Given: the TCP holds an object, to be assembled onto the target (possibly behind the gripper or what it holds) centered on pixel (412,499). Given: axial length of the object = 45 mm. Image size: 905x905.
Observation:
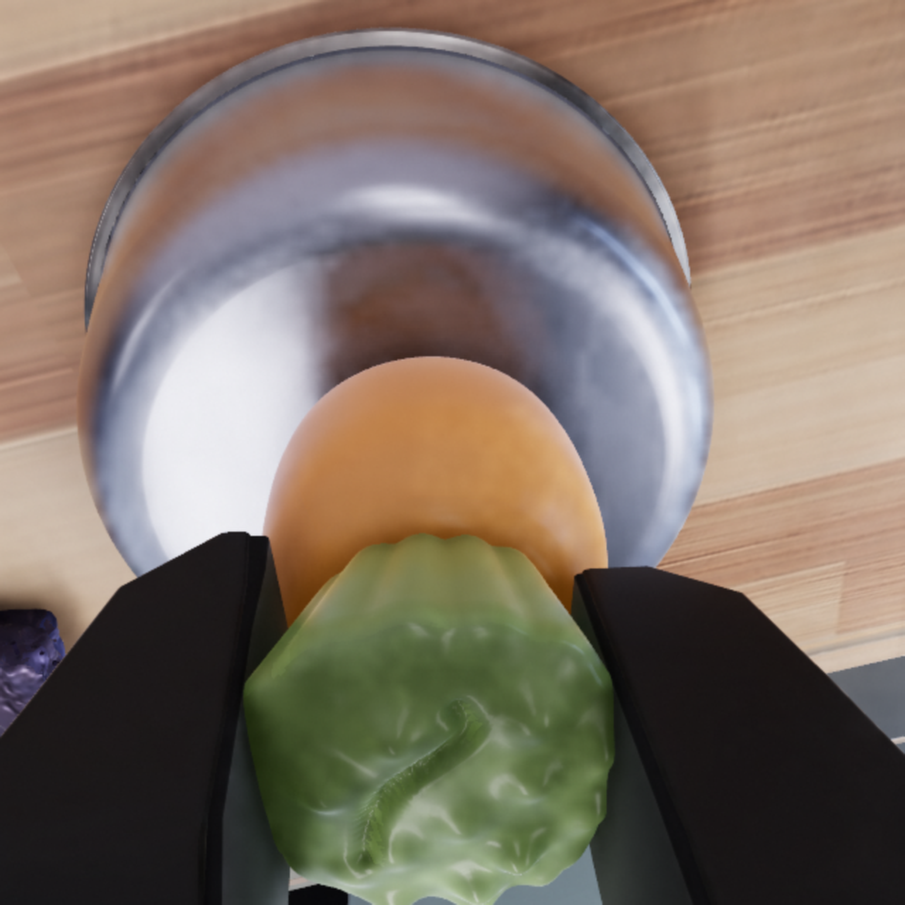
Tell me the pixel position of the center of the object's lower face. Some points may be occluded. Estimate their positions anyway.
(431, 494)
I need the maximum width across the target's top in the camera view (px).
588
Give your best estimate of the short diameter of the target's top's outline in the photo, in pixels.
487
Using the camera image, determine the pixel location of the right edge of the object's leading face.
(579, 481)
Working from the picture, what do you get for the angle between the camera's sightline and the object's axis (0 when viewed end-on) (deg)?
32
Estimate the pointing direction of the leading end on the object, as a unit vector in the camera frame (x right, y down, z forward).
[-0.05, -0.47, 0.88]
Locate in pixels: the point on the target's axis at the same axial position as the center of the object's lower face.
(418, 558)
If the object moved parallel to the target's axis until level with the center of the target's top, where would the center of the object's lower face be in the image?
(424, 439)
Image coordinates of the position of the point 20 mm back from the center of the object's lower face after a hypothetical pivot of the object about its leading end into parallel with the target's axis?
(446, 607)
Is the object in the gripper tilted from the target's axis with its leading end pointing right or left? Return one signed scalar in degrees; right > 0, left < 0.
3
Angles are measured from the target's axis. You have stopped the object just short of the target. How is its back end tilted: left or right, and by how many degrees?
Left, 3°
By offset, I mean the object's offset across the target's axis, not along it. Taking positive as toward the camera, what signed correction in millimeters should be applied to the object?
-10 mm
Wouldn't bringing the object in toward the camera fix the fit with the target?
No
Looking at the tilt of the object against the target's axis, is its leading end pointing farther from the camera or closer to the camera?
farther
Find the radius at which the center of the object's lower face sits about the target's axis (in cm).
1.1
